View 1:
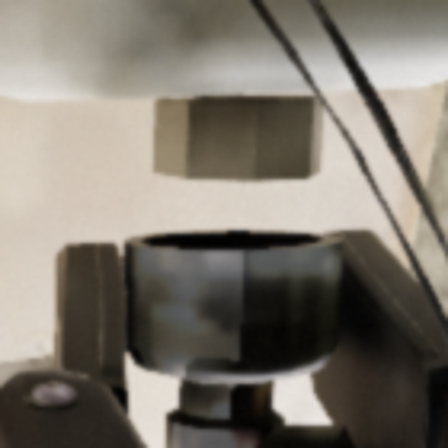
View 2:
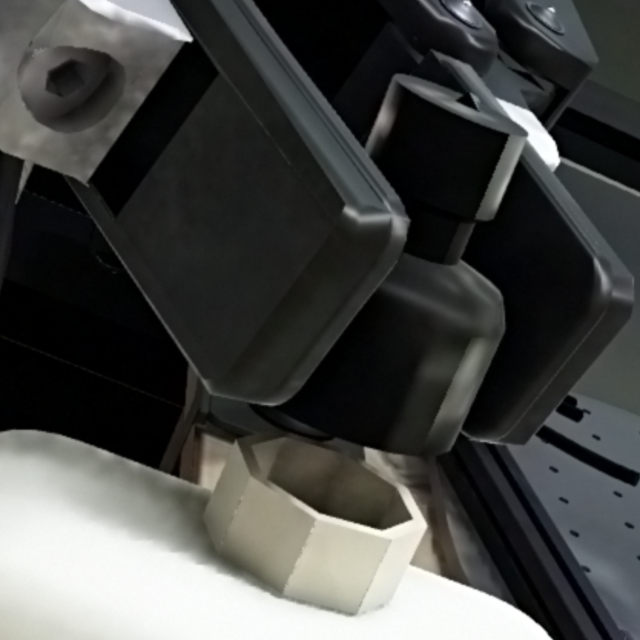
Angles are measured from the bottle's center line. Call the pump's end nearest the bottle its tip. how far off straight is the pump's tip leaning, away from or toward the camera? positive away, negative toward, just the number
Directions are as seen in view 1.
+2°

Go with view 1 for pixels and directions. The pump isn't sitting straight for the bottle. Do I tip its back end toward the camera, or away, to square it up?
Away

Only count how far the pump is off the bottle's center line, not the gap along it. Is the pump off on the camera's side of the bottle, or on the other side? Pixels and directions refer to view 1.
the camera's side

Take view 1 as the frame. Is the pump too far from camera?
No

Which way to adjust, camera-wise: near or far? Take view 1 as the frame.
Far.
